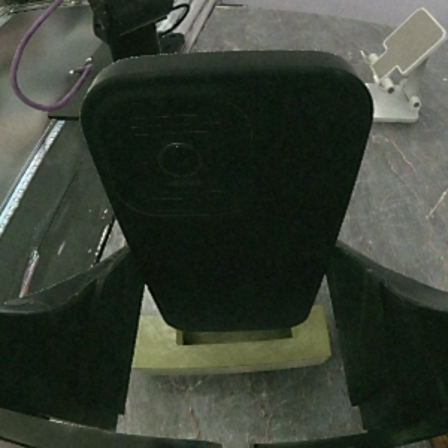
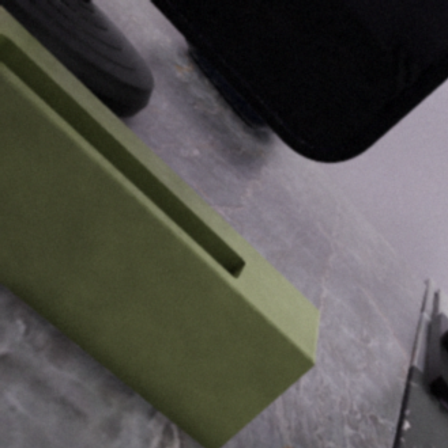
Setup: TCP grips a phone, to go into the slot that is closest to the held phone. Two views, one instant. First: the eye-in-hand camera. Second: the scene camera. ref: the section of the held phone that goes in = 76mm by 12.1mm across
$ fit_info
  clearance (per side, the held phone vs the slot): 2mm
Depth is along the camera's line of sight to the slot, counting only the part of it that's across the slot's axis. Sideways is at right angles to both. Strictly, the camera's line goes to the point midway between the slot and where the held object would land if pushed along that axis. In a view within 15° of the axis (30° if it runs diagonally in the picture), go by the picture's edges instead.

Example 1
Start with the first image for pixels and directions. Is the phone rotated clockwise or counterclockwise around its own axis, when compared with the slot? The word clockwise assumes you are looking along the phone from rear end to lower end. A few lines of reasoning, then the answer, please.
Across its lower end, its midline runs from [184, 323] to [288, 320]
Matched to the slot, that would run from [184, 325] to [288, 318]
So it's rolled about 2° clockwise
Answer: clockwise
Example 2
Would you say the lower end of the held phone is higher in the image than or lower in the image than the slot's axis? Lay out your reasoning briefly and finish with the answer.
Lower end at [236, 322], slot at [237, 331]
Gap along the axis ≈ 33.1 mm
Pushed straight in, it lands at [237, 335]
Its miss has a component of 4.1 px down in the image
Scale that way ≈ 1.47 px/mm
Offset = 4.1 / 1.47 = 2.8 mm
Answer: lower
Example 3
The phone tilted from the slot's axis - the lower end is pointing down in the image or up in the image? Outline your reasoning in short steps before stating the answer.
Lower end at [236, 322]
50 mm back along its center line: [234, 280]
If it were straight, that would be at [235, 293]
The difference has a component of 13.8 px up in the image
At about 2.12 px/mm, that's 13.8 / 2.12 = 6.5 mm
Its rear end leans asin(6.5 / 50) = 7° that way, so its lower end points down in the image
Answer: down
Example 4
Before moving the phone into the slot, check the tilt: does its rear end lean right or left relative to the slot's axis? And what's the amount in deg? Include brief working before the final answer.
Lower end at [236, 322]
50 mm back along its center line: [234, 280]
If it were straight, that would be at [235, 293]
The difference has a component of 0.8 px left
At about 2.3 px/mm, that's 0.8 / 2.3 = 0.3 mm
Its rear end leans asin(0.3 / 50) = 0° that way
Answer: 0°
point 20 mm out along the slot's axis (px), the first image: [236, 323]
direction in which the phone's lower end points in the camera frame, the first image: [0.03, 0.69, 0.72]
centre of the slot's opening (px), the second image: [123, 160]
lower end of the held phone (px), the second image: [222, 70]
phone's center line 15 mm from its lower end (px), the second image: [264, 29]
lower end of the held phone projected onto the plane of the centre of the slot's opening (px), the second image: [127, 158]
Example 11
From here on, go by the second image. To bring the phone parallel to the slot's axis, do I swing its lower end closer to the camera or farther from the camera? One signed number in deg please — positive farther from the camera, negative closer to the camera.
-7
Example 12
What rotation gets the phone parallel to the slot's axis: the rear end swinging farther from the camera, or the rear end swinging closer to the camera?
farther
